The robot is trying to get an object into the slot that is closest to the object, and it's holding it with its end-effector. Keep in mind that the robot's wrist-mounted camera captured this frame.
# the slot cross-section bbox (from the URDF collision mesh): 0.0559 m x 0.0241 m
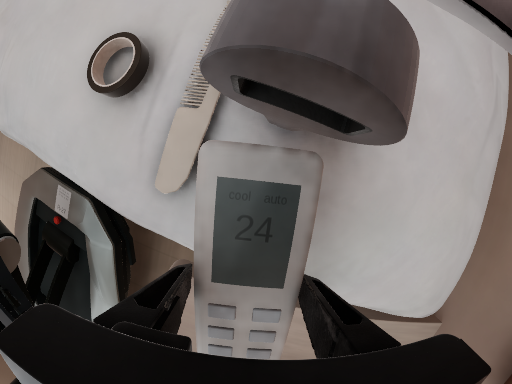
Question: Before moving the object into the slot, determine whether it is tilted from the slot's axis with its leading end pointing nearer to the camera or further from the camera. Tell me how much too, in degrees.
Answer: nearer, 4 deg
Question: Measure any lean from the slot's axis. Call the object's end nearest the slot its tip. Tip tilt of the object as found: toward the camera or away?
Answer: As found, the tip is tilted 4° toward the camera.
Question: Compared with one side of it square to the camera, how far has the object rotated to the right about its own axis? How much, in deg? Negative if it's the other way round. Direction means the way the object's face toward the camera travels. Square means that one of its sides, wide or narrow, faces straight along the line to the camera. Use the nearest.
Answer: 2
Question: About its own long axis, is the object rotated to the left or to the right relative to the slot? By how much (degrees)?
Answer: 0 deg
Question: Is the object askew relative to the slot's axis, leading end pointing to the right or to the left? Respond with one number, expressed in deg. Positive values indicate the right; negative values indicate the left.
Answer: -12
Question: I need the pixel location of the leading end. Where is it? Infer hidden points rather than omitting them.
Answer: x=262, y=145
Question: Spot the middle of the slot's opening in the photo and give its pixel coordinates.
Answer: x=300, y=107
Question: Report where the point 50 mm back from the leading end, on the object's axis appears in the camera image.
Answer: x=250, y=253
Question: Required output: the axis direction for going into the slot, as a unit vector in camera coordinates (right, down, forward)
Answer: [0.33, -0.94, -0.13]
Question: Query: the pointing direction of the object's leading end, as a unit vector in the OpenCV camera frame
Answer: [0.11, -0.98, -0.19]
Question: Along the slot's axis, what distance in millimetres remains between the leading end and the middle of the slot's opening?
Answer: 21 mm
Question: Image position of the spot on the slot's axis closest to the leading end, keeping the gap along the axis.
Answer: x=284, y=152
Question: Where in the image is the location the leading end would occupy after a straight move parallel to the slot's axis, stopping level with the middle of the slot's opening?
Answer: x=278, y=99
